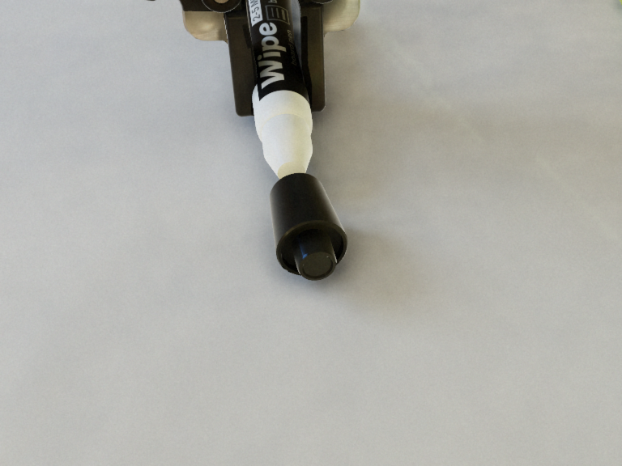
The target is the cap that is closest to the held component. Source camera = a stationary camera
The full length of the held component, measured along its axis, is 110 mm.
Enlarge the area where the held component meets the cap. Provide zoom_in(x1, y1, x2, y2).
zoom_in(170, 80, 370, 280)
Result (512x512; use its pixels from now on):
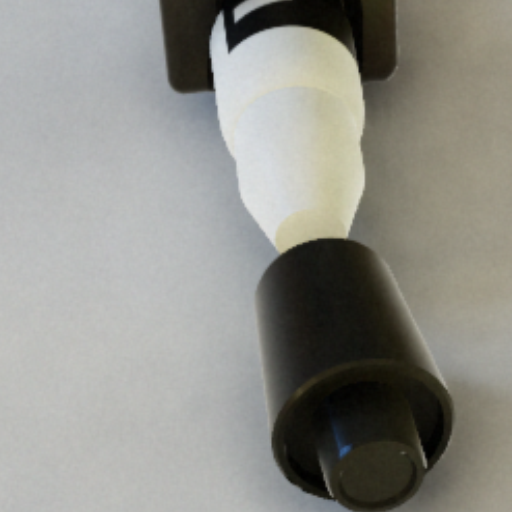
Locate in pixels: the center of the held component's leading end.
[310, 237]
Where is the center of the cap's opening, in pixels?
[323, 294]
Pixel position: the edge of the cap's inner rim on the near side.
[308, 243]
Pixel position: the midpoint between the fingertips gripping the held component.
[278, 50]
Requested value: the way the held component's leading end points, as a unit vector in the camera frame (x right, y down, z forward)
[0.11, 0.67, -0.73]
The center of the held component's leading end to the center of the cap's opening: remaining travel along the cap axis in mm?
10.4 mm
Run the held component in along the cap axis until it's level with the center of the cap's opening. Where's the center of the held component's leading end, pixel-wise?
[327, 293]
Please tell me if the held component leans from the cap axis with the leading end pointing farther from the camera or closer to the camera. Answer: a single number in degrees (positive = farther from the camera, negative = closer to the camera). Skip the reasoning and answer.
1
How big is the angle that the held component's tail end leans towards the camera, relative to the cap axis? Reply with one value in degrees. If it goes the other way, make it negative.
1
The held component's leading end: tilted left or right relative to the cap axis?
Left
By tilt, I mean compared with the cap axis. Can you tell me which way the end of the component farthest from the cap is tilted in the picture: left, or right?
Right
